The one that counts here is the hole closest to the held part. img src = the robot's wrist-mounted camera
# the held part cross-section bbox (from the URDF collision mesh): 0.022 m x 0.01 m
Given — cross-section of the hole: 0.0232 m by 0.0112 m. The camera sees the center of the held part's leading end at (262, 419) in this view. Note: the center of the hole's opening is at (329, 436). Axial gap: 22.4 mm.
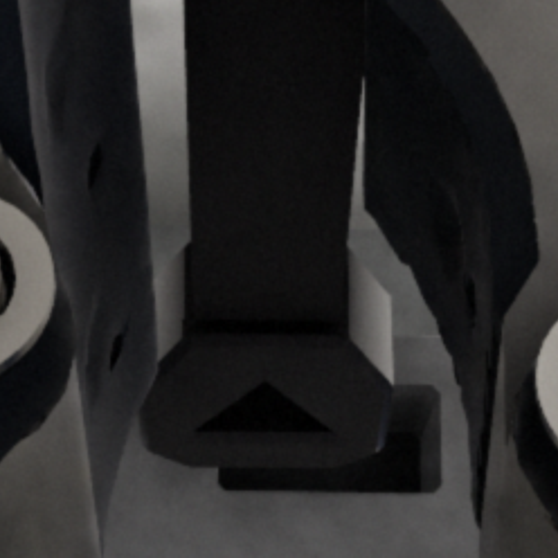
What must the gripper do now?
Swing the held part's rear end 11 degrees down in the image, pivoting on its leading end. Move the held part 7.3 mm right and 2.9 mm up in the image. Then guide it straight in.
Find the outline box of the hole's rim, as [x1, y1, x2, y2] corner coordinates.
[216, 380, 442, 493]
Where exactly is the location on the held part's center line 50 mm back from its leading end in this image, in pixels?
(271, 145)
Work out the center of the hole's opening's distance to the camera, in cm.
22.1 cm
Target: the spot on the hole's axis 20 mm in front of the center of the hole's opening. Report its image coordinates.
(339, 393)
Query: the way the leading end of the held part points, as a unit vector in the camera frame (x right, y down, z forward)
[-0.03, 0.60, 0.80]
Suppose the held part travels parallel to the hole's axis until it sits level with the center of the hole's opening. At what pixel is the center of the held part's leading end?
(258, 465)
